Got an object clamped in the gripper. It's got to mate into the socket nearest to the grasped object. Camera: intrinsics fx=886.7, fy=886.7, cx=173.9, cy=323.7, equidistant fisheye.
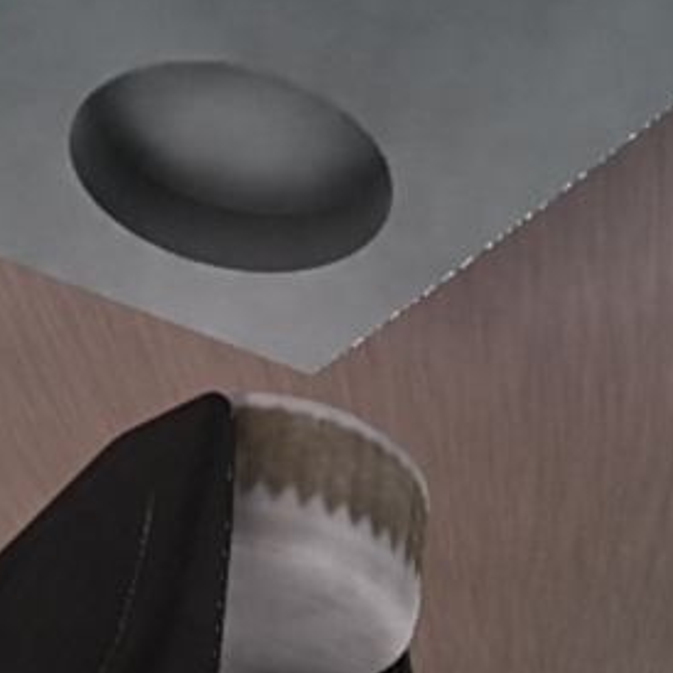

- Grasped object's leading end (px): (276, 495)
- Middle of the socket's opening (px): (227, 180)
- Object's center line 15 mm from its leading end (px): (249, 626)
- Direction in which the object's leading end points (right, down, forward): [0.23, -0.67, 0.70]
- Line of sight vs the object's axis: 54°
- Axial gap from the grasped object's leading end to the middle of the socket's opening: 31.1 mm
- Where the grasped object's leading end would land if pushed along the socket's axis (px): (323, 240)
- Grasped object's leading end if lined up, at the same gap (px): (160, 444)
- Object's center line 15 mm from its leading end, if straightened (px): (245, 641)
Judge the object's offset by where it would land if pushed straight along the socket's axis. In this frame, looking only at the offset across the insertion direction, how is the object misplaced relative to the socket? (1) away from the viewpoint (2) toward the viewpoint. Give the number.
1
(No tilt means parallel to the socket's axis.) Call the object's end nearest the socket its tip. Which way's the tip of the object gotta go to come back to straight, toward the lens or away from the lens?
Toward
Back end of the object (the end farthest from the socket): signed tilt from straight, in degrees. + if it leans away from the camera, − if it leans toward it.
-18°
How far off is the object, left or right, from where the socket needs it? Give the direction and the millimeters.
11.9 mm right
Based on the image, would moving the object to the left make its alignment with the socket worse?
No
